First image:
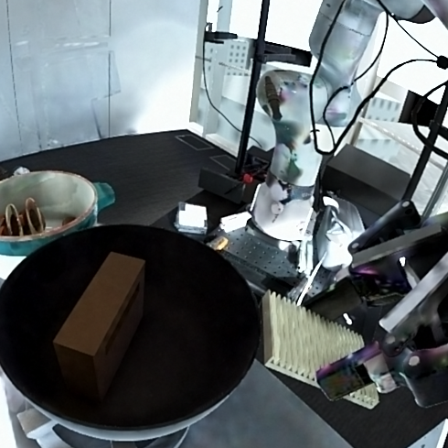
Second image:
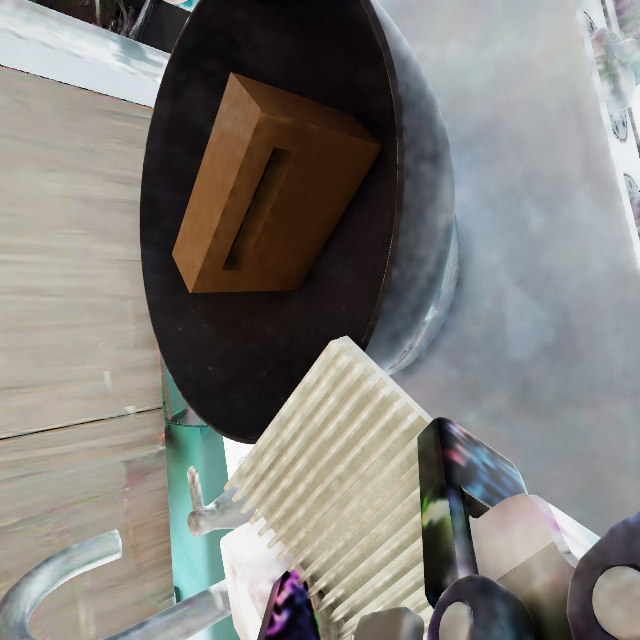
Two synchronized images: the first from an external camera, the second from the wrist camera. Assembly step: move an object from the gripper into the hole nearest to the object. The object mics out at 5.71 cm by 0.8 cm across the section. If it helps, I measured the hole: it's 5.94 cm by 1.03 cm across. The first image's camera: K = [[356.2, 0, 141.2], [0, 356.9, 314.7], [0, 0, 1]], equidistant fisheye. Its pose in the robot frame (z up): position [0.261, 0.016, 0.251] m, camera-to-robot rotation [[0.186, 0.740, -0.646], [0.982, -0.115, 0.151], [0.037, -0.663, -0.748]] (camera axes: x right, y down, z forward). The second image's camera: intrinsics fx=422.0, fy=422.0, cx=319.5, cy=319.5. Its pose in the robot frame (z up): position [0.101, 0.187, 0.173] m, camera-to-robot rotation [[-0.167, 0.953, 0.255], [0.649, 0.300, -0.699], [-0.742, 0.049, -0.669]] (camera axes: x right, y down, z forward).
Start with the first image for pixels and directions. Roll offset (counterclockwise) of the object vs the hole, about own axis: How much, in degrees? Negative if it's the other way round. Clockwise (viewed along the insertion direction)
-10
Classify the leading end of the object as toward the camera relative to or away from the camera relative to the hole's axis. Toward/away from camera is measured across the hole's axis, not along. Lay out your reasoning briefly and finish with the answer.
The first image: leading end at x=267, y=323, hole at x=123, y=316
The second image: leading end at x=279, y=418, hole at x=255, y=216
Let g be the gap along the axis, d the offset away from the first image's camera, and s the offset downward in the first image
s ≈ -20.4 mm
In the first image it looks 76.9 mm out along the axis: 0.97 g + 0.25 d + 0.01 s = 76.9
In the second image it looks -22.9 mm across the axis (right is positive): 0.99 d - 0.14 s = -22.9
Solving: g = 86.2 mm, d = -26.0 mm
So: toward
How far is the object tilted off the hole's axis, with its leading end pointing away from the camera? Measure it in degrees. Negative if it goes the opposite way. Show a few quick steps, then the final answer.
If it were straight, the object would be seen about 98° from end-on
It's seen about 111° from end-on
Its back end leans 111 - 98 = 13° away from the camera, so its leading end points toward the camera
So: -13
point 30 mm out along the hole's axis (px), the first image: x=167, y=329
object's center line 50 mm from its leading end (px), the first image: x=335, y=354
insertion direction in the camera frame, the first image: [-0.94, -0.28, 0.20]
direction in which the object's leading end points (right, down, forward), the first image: [-0.92, -0.38, -0.03]
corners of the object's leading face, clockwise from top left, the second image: x=329, y=340, x=346, y=335, x=242, y=475, x=222, y=488
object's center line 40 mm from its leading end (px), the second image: x=392, y=548
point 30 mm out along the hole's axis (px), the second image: x=288, y=267
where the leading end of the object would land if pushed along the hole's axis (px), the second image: x=175, y=210
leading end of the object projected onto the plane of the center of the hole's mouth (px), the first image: x=122, y=281
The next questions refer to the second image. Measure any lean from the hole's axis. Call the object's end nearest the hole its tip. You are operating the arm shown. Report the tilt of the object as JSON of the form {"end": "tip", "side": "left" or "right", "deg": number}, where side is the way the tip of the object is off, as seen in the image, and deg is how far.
{"end": "tip", "side": "left", "deg": 13}
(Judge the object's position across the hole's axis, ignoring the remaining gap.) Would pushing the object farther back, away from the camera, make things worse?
No
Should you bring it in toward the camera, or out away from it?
Out away from it
